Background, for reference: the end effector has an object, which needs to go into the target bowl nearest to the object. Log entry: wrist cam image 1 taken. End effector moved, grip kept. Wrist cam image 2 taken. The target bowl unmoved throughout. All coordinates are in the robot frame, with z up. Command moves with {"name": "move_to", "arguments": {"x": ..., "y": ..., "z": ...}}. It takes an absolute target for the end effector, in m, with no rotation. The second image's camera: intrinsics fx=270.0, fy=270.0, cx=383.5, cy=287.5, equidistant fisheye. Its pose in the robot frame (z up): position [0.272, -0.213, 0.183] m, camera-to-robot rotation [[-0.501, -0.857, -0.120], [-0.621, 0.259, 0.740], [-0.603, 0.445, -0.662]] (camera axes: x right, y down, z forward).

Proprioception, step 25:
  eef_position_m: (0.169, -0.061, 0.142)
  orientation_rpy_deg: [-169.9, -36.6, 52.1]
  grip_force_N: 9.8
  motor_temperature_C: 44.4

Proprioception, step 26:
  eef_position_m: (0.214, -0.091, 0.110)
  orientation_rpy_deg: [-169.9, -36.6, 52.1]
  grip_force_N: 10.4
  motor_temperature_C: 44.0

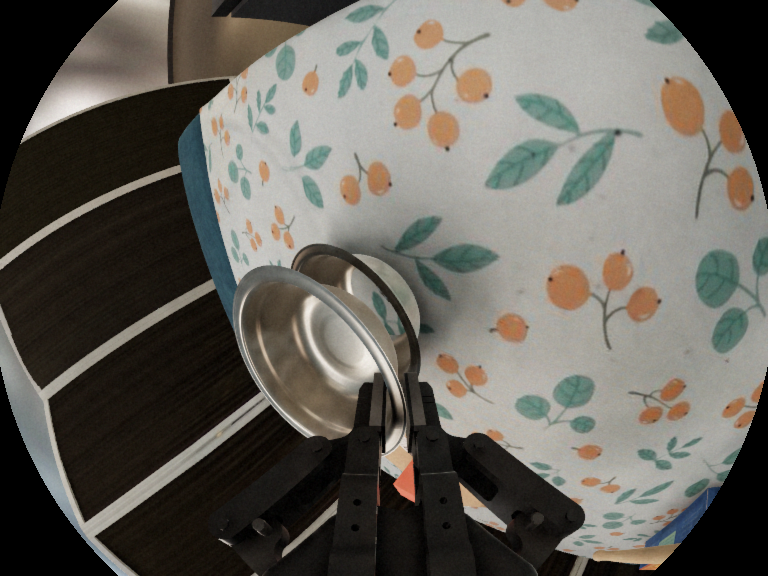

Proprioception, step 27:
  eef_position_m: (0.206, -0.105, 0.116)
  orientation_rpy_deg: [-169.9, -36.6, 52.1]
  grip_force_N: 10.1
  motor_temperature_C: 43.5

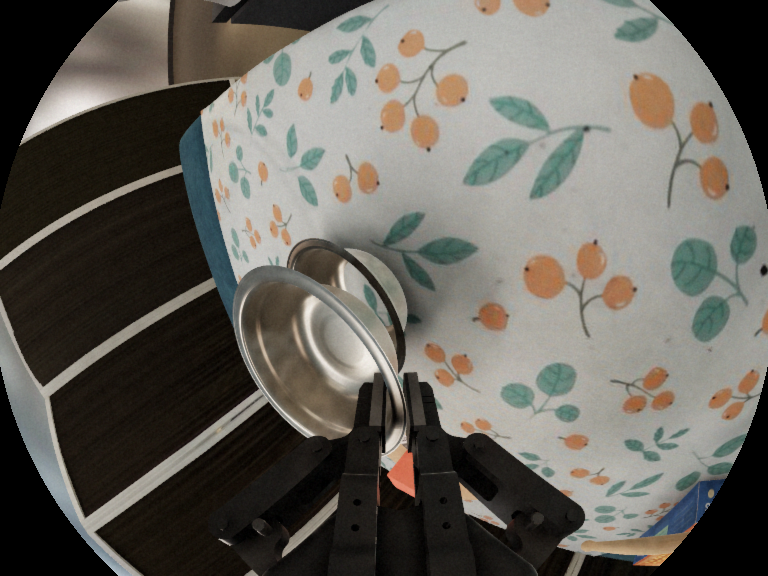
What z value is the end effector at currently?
0.116
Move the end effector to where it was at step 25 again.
{"name": "move_to", "arguments": {"x": 0.169, "y": -0.061, "z": 0.142}}
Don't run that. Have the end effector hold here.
{"name": "move_to", "arguments": {"x": 0.206, "y": -0.105, "z": 0.116}}
